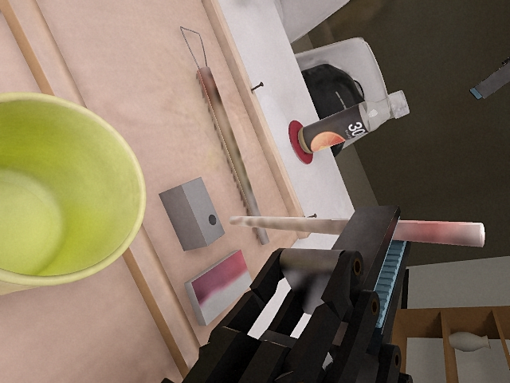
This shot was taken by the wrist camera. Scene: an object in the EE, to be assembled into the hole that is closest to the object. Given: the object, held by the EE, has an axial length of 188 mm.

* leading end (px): (232, 220)
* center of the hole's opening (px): (212, 219)
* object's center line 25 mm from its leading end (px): (250, 221)
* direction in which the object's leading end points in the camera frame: [-0.66, 0.04, 0.75]
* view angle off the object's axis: 37 degrees
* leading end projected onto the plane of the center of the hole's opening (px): (221, 223)
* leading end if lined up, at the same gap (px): (223, 216)

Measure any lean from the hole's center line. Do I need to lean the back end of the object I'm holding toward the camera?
No.

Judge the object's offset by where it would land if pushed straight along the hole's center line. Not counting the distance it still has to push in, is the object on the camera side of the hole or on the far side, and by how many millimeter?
On the far side, 11.2 mm.

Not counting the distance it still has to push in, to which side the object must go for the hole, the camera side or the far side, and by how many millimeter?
To the camera side, 11.2 mm.

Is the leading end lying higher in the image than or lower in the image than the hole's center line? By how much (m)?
0.0056 m lower

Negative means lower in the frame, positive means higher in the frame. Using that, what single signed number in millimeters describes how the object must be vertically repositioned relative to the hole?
+5.6 mm

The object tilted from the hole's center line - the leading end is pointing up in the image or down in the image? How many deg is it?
11 degrees up
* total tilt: 18 degrees
